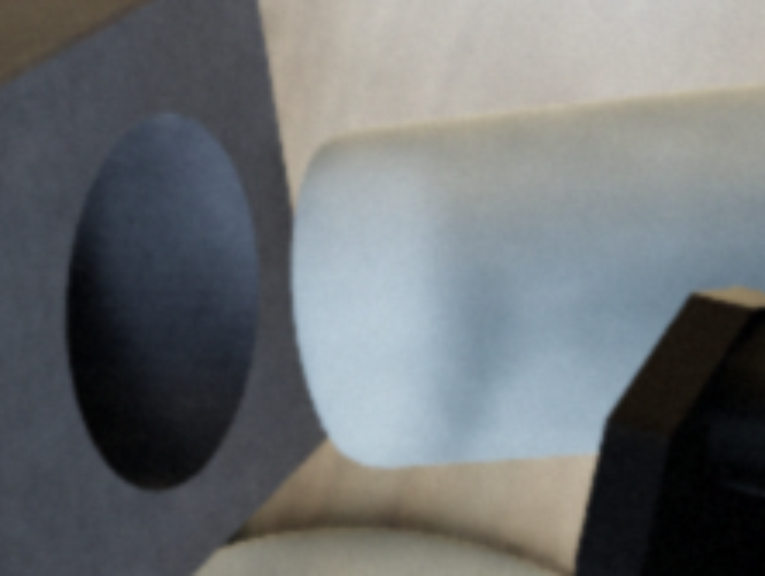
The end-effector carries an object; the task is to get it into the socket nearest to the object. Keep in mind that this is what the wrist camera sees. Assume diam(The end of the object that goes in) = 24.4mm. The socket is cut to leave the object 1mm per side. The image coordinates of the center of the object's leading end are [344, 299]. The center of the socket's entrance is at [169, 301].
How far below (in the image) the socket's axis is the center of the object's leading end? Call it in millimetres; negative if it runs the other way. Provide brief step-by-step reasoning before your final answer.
Leading end at [344, 299], socket at [169, 301]
Gap along the axis ≈ 9.7 mm
Pushed straight in, it lands at [227, 296]
Its miss has a component of 6.3 px toward the top of the picture
Scale that way ≈ 13.95 px/mm
Offset = 6.3 / 13.95 = 0.5 mm
=> -0.5
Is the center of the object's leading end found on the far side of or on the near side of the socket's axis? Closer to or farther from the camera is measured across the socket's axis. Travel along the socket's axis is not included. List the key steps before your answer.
Leading end at [344, 299], socket at [169, 301]
Gap along the axis ≈ 9.7 mm
Pushed straight in, it lands at [227, 296]
Its miss has a component of 58.5 px to the far side
Scale that way ≈ 6.93 px/mm
Offset = 58.5 / 6.93 = 8.4 mm
=> far side
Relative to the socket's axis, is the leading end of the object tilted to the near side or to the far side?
near side
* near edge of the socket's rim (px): [66, 298]
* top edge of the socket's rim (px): [176, 114]
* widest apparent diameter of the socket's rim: 377 px
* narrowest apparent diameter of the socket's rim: 191 px
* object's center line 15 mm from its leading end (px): [544, 280]
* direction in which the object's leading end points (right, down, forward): [-0.95, 0.12, 0.28]
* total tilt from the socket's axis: 9°
